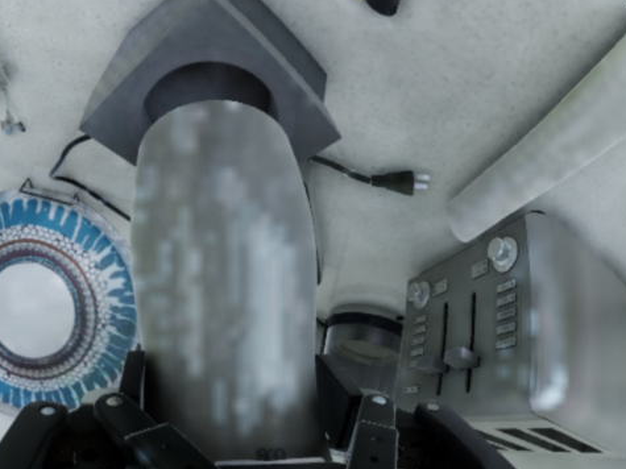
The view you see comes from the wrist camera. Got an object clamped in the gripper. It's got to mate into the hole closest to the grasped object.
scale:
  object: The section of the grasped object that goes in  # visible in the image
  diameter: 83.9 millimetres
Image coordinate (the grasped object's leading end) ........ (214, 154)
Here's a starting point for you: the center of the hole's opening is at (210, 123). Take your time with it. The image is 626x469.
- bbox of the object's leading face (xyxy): [140, 98, 287, 199]
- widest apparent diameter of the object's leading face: 147 px
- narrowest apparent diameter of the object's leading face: 100 px
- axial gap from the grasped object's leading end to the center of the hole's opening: 43.8 mm
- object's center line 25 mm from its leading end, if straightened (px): (217, 183)
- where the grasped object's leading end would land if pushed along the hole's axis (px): (209, 115)
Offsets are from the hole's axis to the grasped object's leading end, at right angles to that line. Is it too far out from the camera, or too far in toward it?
Too far in toward the camera, 6.1 mm.
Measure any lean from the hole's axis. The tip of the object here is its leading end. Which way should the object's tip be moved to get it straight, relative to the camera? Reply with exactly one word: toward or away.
away
